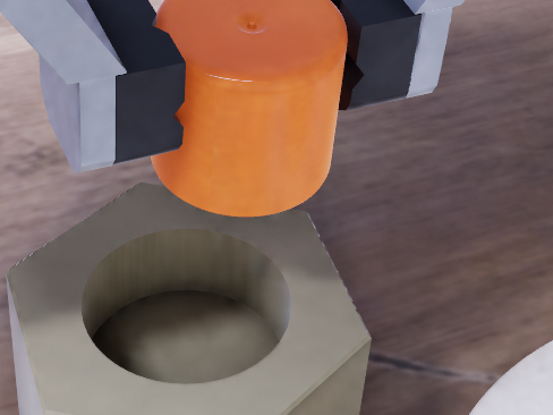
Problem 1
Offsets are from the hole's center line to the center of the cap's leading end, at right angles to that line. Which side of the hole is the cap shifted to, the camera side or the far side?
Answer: The far side, 6.6 mm.
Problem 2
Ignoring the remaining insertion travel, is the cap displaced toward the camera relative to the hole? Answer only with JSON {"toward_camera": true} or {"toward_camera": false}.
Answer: {"toward_camera": false}
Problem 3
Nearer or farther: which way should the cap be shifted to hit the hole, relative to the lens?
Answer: Nearer
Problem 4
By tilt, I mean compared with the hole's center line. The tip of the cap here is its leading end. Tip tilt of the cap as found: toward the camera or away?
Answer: As found, the tip is tilted 2° away from the camera.
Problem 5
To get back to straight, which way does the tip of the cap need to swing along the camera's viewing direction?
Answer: Toward the camera
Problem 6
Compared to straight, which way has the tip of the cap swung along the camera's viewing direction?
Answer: Away from the camera
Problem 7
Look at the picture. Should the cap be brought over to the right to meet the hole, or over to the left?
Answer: left
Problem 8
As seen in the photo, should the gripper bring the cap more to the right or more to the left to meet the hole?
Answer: It should bring it more to the left.
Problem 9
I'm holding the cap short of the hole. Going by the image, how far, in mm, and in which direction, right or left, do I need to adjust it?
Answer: 7.1 mm, left
